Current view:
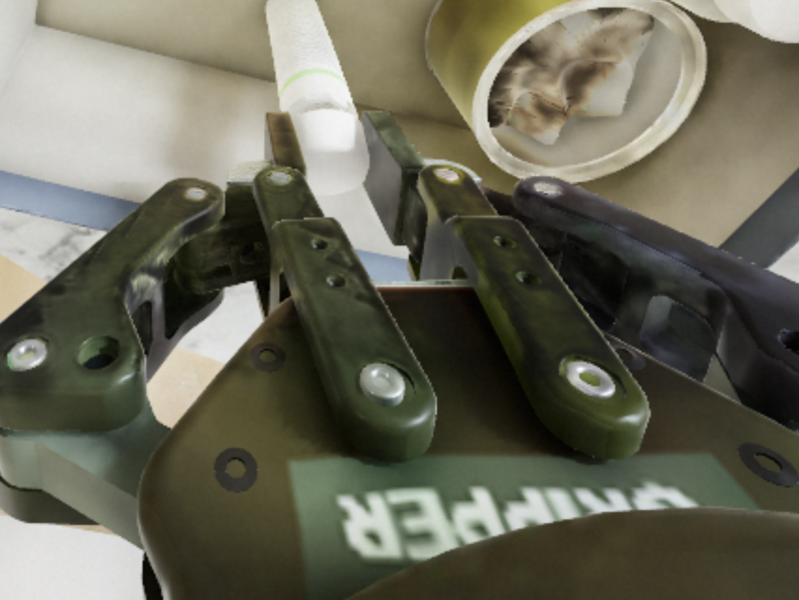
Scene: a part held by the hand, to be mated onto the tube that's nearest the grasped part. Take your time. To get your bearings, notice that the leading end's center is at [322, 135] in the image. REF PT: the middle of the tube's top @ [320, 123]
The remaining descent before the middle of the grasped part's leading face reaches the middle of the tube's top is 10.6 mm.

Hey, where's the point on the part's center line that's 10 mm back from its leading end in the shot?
[326, 162]
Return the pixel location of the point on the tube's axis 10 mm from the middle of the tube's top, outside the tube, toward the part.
[325, 141]
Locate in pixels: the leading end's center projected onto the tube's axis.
[325, 142]
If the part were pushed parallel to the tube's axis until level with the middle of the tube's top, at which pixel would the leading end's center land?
[317, 116]
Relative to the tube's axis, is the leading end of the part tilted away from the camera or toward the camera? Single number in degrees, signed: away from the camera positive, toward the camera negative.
-14
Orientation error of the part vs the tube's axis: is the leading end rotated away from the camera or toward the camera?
Toward
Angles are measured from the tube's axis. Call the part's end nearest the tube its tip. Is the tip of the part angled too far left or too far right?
Too far right
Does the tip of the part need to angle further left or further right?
Further left
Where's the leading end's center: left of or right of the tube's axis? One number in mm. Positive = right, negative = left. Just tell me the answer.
-0.3
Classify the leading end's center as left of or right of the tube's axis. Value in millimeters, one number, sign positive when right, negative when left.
-0.3
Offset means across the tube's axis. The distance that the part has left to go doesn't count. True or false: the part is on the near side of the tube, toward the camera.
True
